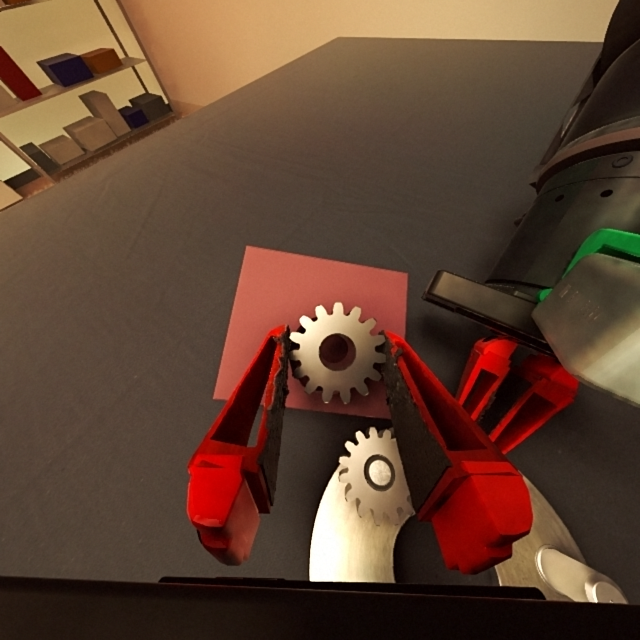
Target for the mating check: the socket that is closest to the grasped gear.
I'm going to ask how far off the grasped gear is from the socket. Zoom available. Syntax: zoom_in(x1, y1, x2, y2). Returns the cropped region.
zoom_in(230, 270, 390, 430)
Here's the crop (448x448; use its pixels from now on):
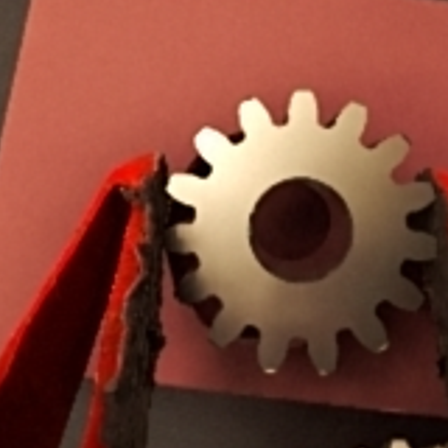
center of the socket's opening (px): [273, 234]
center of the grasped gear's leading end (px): [290, 220]
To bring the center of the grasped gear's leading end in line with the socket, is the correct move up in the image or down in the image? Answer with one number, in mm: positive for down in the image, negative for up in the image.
+2.3
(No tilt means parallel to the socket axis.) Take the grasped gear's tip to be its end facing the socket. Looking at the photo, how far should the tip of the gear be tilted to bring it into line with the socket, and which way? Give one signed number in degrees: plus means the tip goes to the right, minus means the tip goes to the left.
-7°
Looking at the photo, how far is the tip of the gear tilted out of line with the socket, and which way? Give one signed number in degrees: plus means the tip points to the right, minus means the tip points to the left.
7°
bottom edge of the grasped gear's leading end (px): [291, 334]
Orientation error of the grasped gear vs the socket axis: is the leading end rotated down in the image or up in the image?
up
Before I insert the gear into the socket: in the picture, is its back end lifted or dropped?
Dropped
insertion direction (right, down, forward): [-0.11, 0.20, 0.97]
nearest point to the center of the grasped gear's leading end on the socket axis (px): [279, 232]
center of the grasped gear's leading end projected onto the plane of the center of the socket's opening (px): [284, 223]
